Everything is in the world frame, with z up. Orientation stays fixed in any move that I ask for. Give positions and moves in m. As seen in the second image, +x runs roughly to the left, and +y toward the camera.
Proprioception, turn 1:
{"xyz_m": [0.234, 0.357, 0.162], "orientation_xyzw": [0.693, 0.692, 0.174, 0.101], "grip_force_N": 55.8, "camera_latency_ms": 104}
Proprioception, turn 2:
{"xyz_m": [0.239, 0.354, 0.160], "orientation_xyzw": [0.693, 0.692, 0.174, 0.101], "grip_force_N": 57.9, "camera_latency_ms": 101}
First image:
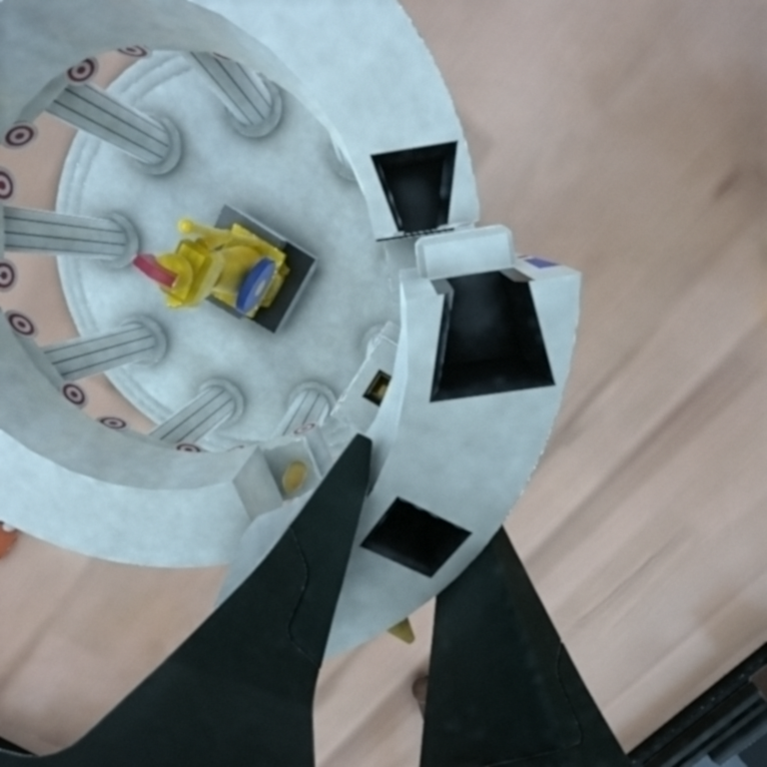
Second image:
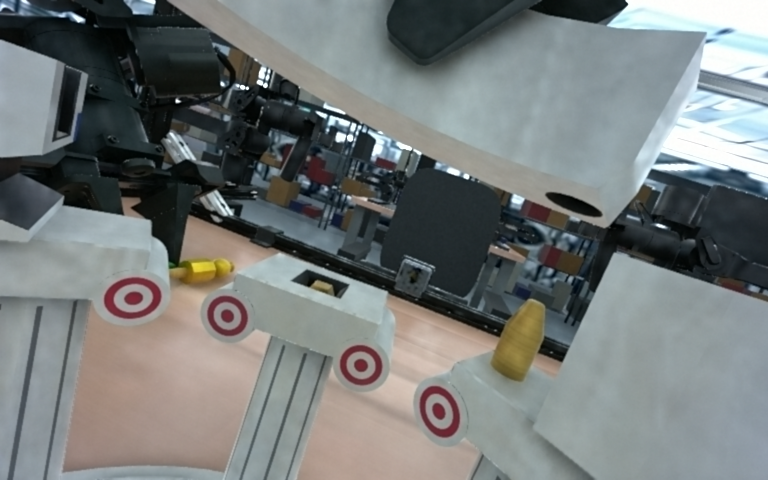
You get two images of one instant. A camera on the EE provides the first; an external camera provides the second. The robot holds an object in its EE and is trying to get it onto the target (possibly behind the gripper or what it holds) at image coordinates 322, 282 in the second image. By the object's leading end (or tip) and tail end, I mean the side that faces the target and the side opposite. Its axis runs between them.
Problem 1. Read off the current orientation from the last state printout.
[0.693, 0.692, 0.174, 0.101]

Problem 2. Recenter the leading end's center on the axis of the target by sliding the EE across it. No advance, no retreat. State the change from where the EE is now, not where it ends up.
[0.002, 0.001, 0.000]

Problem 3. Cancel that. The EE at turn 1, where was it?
[0.234, 0.357, 0.162]
